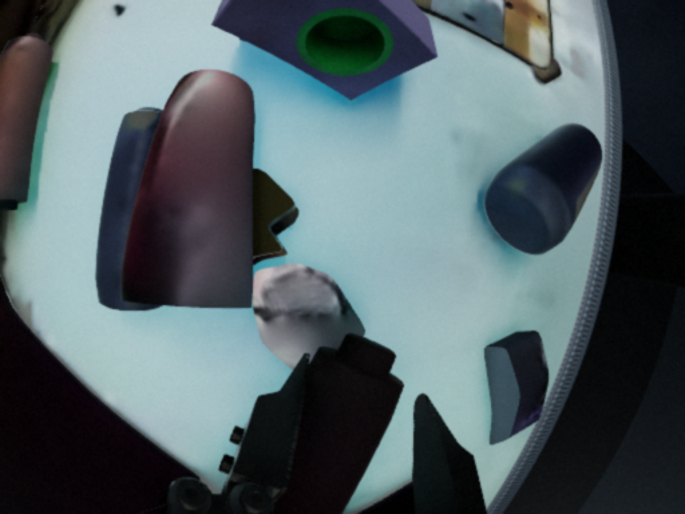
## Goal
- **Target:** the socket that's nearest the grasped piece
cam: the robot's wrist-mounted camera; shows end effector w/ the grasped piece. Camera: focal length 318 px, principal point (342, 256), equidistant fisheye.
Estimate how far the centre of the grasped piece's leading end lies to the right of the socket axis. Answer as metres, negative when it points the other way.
0.0110
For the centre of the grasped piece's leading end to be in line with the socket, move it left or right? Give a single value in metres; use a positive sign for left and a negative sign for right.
0.0110
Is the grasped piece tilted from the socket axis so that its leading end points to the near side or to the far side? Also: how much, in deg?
3° to the near side
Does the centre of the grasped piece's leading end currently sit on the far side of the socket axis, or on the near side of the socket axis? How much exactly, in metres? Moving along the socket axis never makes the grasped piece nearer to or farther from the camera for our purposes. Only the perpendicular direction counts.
0.0035 m to the far side
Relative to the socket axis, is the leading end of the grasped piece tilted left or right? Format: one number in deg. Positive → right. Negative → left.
23
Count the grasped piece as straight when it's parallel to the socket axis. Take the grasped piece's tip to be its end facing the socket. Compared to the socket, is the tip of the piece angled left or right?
Right.
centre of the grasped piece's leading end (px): (372, 342)
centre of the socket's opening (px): (344, 45)
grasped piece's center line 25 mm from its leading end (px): (342, 406)
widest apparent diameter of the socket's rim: 80 px
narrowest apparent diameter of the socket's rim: 55 px
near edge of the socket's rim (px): (343, 15)
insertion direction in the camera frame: [0.02, -0.98, 0.17]
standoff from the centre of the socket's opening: 0.1273 m
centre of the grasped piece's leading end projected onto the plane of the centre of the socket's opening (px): (368, 50)
